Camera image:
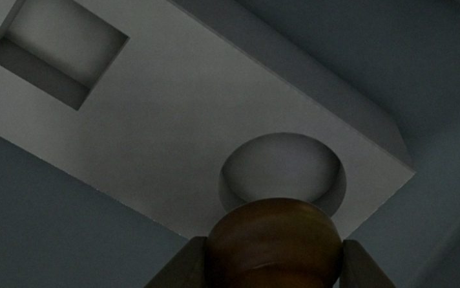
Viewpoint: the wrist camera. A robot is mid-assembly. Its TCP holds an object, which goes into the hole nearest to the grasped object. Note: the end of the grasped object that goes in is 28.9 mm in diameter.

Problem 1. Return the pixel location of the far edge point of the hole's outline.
(284, 236)
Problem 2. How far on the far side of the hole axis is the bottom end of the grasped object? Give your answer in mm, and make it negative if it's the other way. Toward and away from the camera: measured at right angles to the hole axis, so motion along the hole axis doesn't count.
0.0
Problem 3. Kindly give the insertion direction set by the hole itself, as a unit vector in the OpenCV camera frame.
[-0.04, -0.45, 0.89]
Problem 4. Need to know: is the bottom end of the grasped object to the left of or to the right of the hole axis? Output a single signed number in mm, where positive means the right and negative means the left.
-2.9
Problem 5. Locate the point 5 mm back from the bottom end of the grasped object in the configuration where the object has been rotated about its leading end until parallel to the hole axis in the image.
(272, 261)
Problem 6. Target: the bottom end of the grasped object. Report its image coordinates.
(271, 243)
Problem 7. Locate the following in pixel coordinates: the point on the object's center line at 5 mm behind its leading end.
(274, 263)
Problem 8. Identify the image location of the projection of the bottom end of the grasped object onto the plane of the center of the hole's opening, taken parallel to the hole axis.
(270, 187)
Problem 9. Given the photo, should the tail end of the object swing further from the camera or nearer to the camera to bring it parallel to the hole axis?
nearer
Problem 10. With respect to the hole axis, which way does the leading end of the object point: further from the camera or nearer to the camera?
nearer
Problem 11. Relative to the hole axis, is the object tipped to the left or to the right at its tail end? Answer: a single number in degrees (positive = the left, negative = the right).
-4
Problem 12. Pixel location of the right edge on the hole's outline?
(346, 184)
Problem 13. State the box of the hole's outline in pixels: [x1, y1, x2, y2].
[217, 132, 346, 236]
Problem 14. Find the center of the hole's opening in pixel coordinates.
(282, 187)
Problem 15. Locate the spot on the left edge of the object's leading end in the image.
(204, 251)
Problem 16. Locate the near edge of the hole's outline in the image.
(280, 132)
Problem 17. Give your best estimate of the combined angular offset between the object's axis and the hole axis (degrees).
8 degrees
